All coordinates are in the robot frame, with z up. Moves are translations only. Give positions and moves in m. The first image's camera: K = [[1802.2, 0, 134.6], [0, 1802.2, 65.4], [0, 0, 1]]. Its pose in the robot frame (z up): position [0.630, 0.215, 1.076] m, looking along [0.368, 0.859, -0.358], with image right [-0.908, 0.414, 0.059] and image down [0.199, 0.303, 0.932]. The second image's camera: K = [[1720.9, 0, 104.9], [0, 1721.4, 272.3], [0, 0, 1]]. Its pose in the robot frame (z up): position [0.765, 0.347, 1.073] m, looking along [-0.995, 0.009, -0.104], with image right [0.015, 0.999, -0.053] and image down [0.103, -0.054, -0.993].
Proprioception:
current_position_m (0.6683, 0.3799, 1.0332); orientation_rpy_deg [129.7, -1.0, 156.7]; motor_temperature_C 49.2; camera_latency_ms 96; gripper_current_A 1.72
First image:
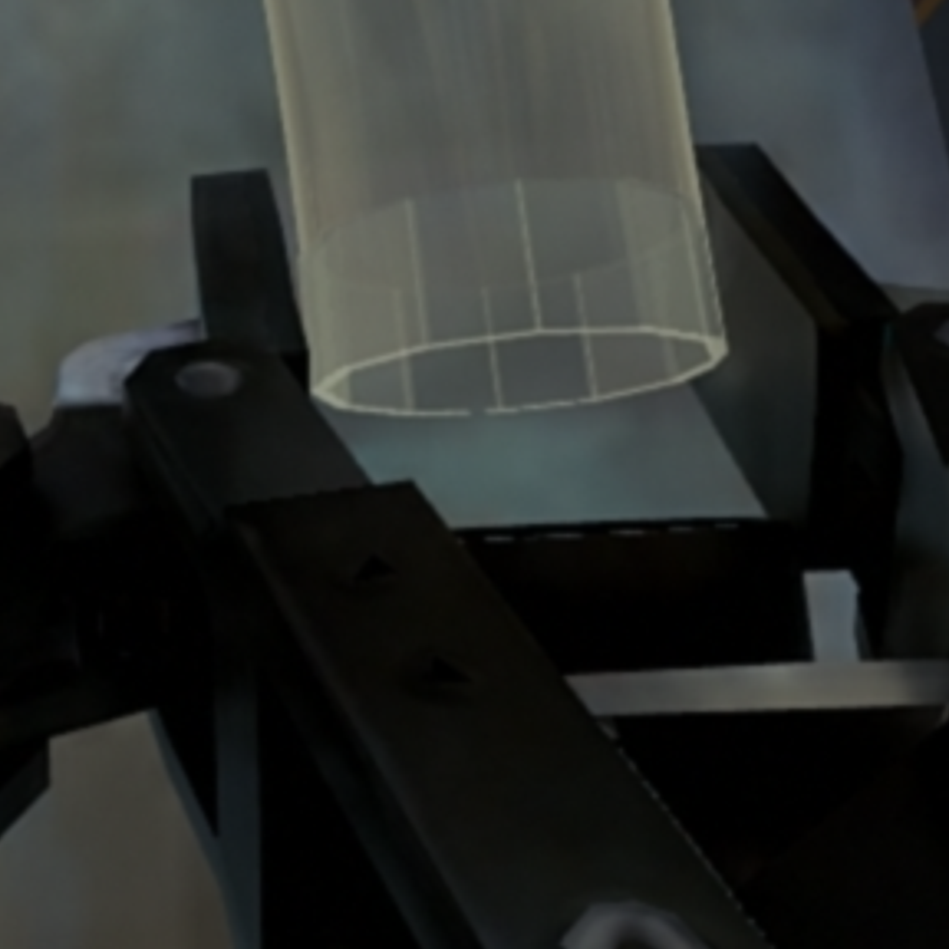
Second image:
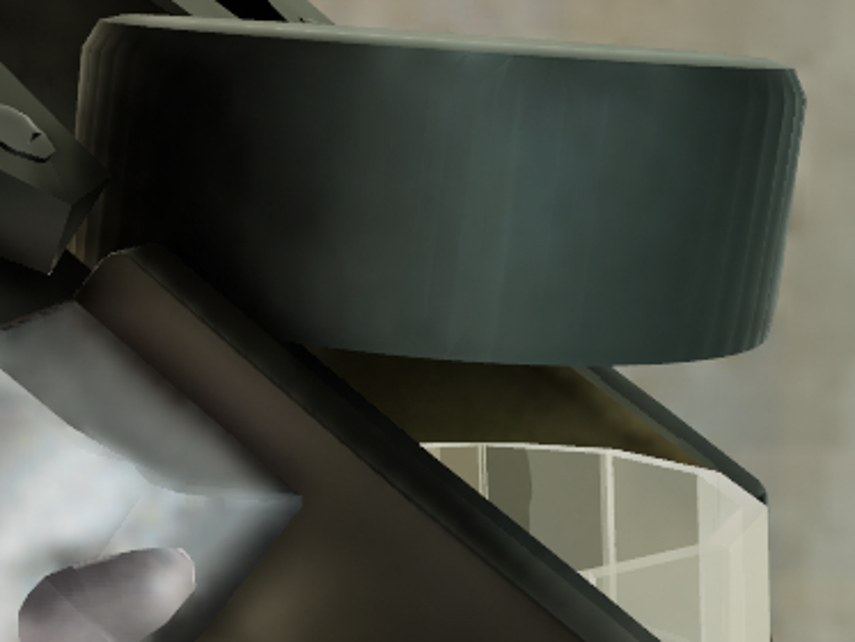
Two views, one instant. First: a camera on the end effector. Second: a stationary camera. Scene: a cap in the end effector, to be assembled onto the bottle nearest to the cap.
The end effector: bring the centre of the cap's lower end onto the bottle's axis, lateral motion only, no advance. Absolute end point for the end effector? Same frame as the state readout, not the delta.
(0.6684, 0.3823, 1.0332)
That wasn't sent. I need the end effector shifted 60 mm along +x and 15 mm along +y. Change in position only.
(0.0600, 0.0150, 0.0000)
